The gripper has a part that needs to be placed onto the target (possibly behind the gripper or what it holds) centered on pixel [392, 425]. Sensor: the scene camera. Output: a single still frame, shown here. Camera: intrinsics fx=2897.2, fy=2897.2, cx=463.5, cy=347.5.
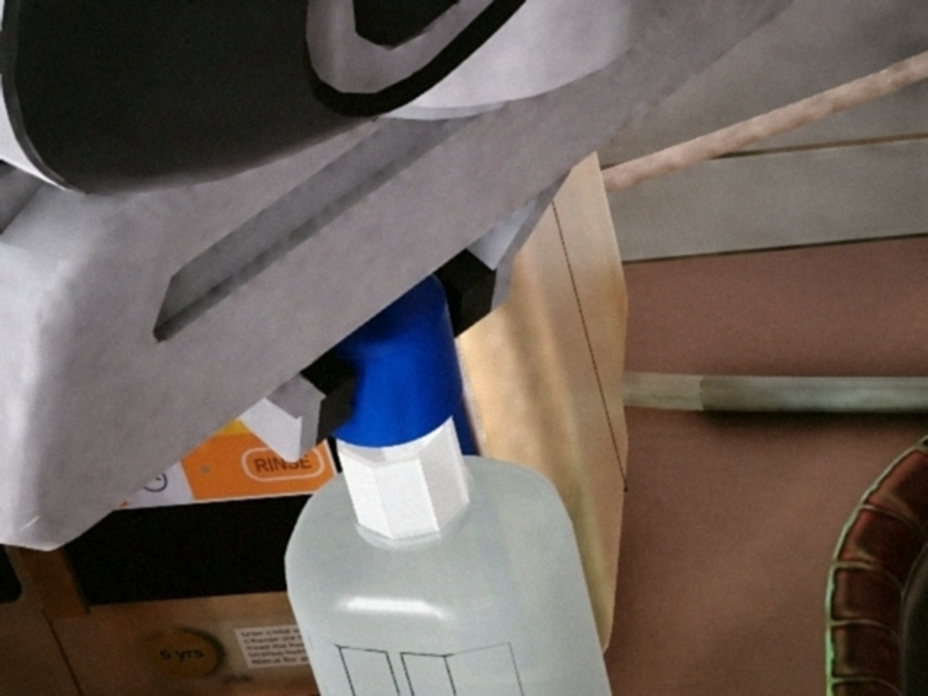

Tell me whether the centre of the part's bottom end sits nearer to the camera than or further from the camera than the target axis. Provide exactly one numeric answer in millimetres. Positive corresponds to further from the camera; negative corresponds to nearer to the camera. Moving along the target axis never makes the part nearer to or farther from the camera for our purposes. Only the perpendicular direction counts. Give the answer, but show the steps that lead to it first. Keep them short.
Leading end at (389, 398), target at (392, 425)
Gap along the axis ≈ 3.3 mm
Pushed straight on, it lands at (393, 410)
Its miss has a component of 13.6 px further from the camera
Scale that way ≈ 3.41 px/mm
Offset = 13.6 / 3.41 = 4.0 mm
=> 4.0
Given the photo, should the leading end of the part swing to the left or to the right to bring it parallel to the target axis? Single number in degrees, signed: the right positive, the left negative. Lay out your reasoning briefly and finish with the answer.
Leading end at (389, 398)
10 mm back along its center line: (380, 359)
If it were straight, that would be at (378, 359)
The difference has a component of 2.2 px to the right
At about 5.26 px/mm, that's 2.2 / 5.26 = 0.4 mm
Its back end leans asin(0.4 / 10) = 2° that way, so its leading end points to the left
=> 2
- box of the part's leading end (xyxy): [315, 348, 463, 449]
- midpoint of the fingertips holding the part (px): (370, 365)
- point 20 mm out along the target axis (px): (370, 347)
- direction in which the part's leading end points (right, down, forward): [0.15, 0.75, 0.64]
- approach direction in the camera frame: [0.19, 0.74, 0.64]
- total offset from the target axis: 4.1 mm
